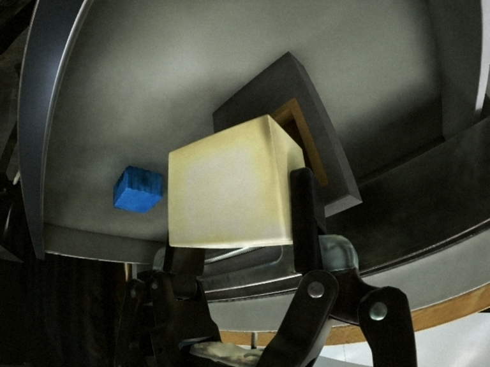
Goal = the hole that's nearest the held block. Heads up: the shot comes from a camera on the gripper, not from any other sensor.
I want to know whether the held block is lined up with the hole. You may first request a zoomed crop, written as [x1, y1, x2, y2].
[100, 40, 400, 340]
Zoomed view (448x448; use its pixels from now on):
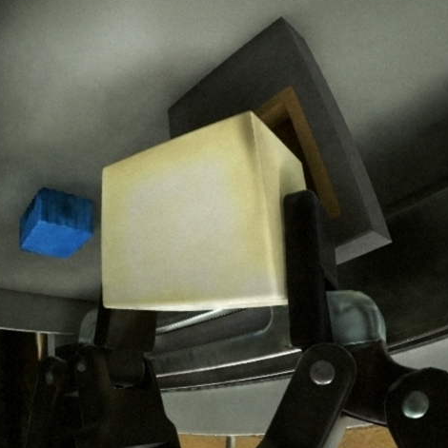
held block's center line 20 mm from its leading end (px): (207, 233)
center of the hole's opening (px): (243, 183)
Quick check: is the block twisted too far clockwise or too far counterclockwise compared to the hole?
clockwise
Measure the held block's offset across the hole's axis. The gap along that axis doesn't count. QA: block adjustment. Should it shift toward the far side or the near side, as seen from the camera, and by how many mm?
Far side, 16.2 mm
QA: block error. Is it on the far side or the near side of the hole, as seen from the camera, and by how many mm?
Near side, 16.2 mm
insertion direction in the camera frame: [0.69, 0.23, 0.69]
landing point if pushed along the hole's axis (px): (254, 246)
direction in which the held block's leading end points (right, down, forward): [0.52, 0.21, 0.83]
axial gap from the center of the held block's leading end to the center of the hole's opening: 8.6 mm
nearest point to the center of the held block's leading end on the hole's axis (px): (228, 177)
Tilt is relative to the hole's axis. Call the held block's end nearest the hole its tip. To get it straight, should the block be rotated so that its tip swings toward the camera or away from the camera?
Toward the camera
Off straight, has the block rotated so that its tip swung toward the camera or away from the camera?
Away from the camera
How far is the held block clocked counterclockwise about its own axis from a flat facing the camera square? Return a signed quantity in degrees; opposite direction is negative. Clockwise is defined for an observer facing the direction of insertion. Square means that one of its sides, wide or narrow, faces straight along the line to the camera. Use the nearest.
24
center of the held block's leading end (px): (239, 242)
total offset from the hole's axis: 26.3 mm
